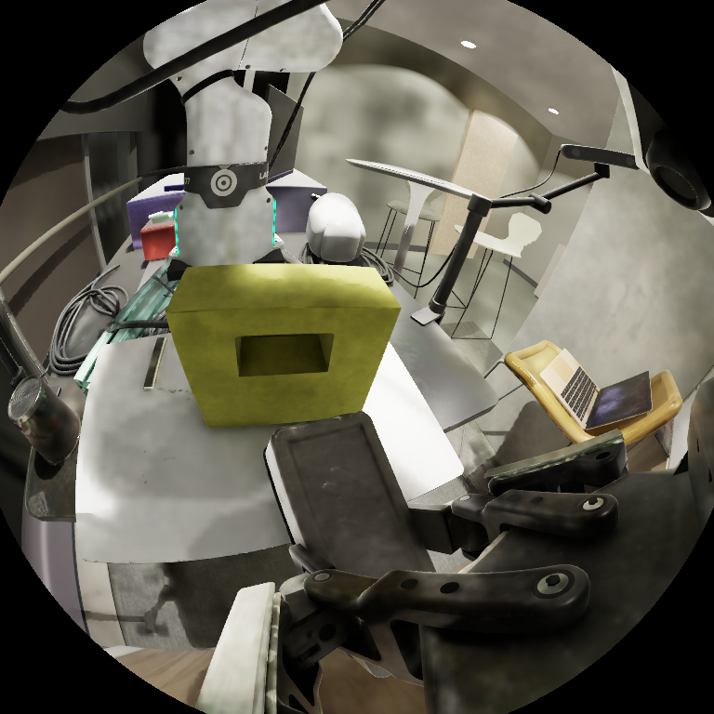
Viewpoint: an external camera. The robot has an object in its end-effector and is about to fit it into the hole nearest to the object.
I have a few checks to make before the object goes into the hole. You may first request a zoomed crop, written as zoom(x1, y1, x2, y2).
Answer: zoom(40, 200, 450, 610)
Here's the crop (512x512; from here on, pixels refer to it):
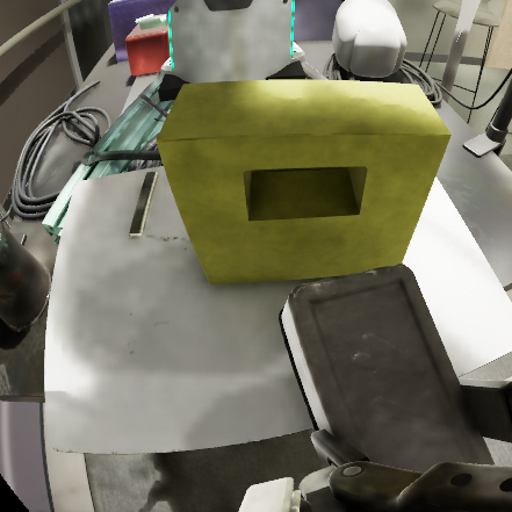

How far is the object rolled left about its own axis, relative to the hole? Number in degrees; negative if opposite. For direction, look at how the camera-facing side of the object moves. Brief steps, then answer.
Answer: Across its leading end, its midline runs from (284, 295) to (388, 272)
Matched to the hole, that would run from (284, 298) to (390, 269)
So it's rolled about 8° right
So: -8

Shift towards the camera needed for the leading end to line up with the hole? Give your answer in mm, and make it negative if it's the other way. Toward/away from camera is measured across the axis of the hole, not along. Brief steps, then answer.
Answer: Leading end at (339, 284), hole at (304, 194)
Gap along the axis ≈ 37.1 mm
Pushed straight in, it lands at (326, 213)
Its miss has a component of 21.3 px farther from the camera
Scale that way ≈ 1.53 px/mm
Offset = 21.3 / 1.53 = 13.9 mm
So: 13.9

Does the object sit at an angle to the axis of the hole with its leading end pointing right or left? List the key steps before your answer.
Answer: Leading end at (339, 284)
50 mm back along its center line: (385, 405)
If it were straight, that would be at (368, 410)
The difference has a component of 19.5 px right
At about 2.87 px/mm, that's 19.5 / 2.87 = 6.8 mm
Its tail end leans asin(6.8 / 50) = 8° that way, so its leading end points left
So: left

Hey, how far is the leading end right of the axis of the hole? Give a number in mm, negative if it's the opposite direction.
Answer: 8.4

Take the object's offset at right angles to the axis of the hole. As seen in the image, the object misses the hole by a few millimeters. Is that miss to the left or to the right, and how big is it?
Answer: To the right, 8.4 mm

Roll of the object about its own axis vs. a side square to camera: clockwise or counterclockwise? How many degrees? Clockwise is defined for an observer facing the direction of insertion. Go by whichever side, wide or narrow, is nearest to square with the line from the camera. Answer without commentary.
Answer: clockwise, 20°

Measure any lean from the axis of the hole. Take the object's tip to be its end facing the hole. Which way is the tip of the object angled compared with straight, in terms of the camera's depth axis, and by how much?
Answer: Toward the camera, 14°
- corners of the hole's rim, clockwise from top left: (240, 170), (368, 166), (359, 214), (248, 221)
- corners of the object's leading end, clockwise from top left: (289, 283), (402, 258), (376, 283), (281, 305)
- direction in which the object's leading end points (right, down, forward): [-0.36, -0.83, 0.42]
